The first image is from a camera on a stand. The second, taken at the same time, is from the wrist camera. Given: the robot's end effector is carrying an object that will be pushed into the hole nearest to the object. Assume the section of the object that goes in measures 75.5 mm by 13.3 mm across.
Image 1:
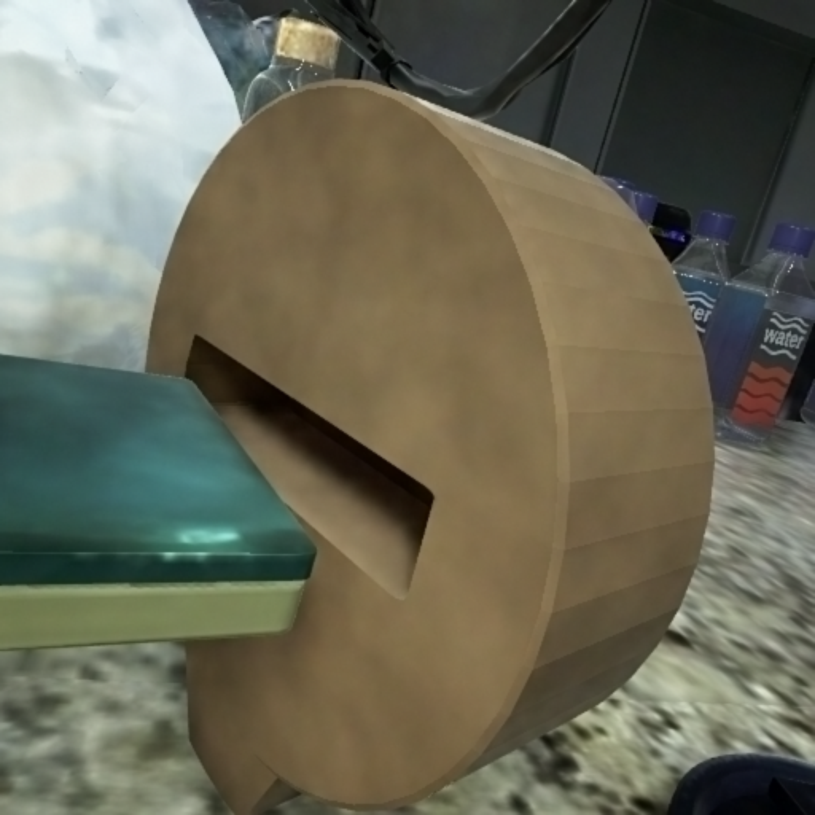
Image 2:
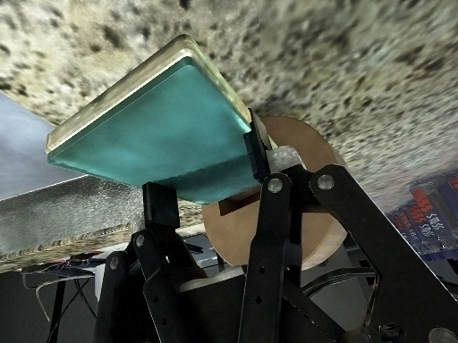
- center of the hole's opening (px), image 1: [277, 442]
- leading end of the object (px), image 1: [233, 476]
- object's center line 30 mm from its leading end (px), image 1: [41, 464]
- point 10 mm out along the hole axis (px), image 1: [228, 444]
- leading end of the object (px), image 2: [243, 183]
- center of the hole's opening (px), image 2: [255, 189]
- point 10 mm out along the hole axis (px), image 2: [248, 187]
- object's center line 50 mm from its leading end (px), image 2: [209, 164]
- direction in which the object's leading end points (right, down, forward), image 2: [0.47, 0.27, 0.84]
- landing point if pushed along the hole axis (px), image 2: [251, 185]
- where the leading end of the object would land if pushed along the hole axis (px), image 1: [281, 472]

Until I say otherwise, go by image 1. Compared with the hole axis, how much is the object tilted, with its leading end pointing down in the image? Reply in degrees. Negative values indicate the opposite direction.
8

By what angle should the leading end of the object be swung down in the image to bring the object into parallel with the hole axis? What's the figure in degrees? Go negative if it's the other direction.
-8

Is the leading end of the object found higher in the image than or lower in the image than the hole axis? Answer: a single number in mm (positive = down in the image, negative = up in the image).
5.6

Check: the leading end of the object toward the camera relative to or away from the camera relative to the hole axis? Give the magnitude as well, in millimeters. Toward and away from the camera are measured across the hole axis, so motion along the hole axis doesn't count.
toward, 0.8 mm

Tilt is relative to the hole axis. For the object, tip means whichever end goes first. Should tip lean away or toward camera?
away

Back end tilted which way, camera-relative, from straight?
Away from the camera.

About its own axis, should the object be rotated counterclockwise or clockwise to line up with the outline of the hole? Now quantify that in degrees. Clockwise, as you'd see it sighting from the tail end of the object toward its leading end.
clockwise, 1°
